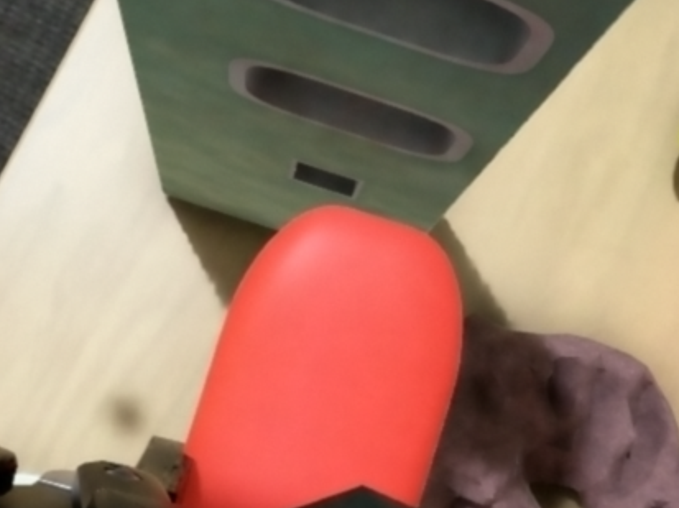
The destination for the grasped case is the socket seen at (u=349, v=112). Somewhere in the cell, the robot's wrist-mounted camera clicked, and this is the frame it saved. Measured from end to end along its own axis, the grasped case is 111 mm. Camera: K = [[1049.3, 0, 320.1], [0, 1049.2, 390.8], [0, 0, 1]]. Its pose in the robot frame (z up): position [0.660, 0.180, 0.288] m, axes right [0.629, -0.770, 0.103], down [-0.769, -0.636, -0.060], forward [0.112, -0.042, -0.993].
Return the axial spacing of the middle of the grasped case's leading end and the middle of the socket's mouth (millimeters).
20 mm
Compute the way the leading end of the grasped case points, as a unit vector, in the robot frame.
[0.89, 0.38, 0.23]
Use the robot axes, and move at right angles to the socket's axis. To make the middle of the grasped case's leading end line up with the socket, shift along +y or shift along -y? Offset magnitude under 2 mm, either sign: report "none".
+y
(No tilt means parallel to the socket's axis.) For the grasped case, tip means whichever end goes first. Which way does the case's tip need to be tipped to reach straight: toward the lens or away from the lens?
Away from the lens, by 13.3°.
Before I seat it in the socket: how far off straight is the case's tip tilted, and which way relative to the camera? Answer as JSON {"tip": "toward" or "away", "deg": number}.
{"tip": "toward", "deg": 13.3}
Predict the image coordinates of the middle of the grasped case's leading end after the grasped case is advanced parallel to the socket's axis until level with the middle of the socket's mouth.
[415, 101]
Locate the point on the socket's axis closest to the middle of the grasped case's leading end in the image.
[315, 220]
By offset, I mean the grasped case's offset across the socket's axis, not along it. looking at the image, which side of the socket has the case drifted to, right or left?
right
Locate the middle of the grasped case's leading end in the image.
[380, 218]
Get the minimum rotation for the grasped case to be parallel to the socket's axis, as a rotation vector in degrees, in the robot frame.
[-5, 12, -1]
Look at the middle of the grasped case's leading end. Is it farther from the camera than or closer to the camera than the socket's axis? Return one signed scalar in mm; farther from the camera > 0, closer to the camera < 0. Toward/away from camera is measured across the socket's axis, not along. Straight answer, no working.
-14
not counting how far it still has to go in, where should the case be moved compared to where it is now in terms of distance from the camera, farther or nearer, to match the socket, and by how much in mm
farther, 14 mm
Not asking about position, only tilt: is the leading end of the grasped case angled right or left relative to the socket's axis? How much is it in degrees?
0.0°
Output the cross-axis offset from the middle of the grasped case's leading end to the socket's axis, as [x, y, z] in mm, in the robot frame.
[-3.6, 8.8, -14.8]
